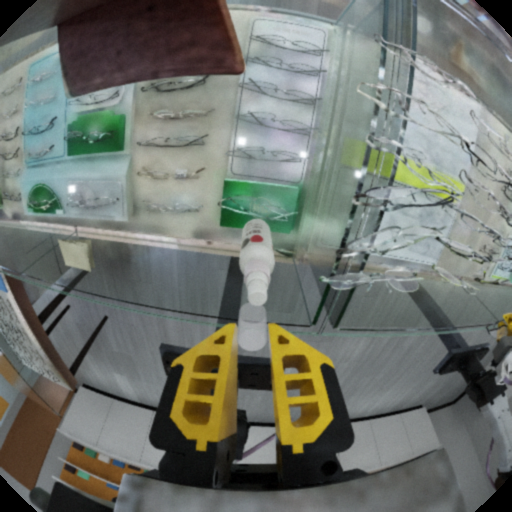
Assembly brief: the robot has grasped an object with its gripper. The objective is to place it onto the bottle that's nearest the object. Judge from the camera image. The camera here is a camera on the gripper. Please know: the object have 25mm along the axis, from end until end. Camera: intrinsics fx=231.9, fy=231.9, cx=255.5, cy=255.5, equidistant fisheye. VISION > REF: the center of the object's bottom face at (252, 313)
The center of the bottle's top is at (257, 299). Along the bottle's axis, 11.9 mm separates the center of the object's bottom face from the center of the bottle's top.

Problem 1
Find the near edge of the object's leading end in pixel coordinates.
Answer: (252, 302)
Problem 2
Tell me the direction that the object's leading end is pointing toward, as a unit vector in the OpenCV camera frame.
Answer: [0.01, -0.38, 0.92]
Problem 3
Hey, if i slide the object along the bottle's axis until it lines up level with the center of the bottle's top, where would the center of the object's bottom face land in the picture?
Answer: (253, 300)
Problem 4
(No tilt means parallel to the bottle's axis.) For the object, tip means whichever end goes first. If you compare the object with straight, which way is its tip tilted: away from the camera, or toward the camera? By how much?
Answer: Away from the camera, 6 degrees
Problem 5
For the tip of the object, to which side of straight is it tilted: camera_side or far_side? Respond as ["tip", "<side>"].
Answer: ["tip", "far_side"]
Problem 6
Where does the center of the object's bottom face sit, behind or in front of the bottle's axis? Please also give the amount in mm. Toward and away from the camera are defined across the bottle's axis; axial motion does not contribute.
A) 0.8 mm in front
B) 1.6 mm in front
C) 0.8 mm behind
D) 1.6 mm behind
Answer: D
